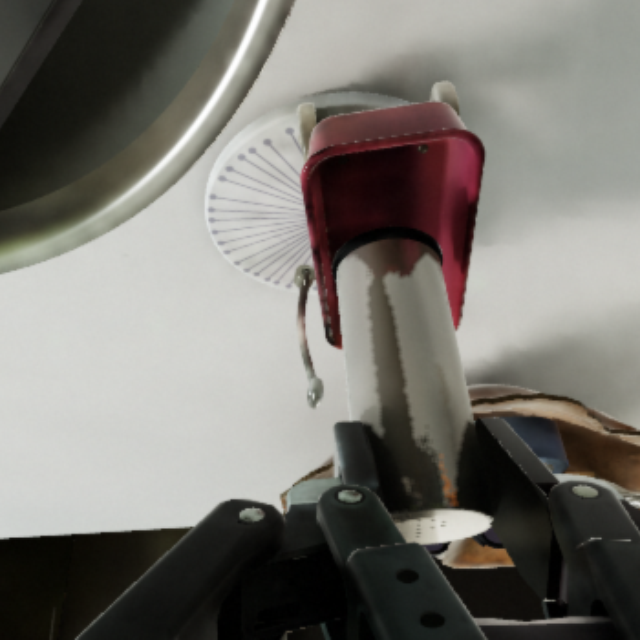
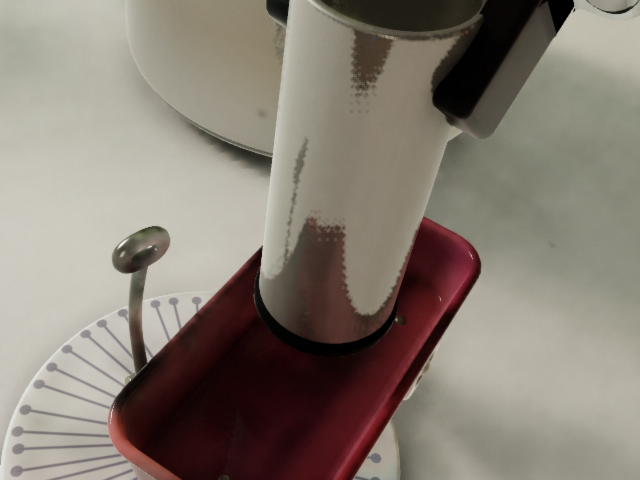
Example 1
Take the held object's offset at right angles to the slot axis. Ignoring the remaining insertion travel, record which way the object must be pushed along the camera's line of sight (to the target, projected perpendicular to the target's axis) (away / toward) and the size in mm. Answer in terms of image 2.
Toward, 6.1 mm
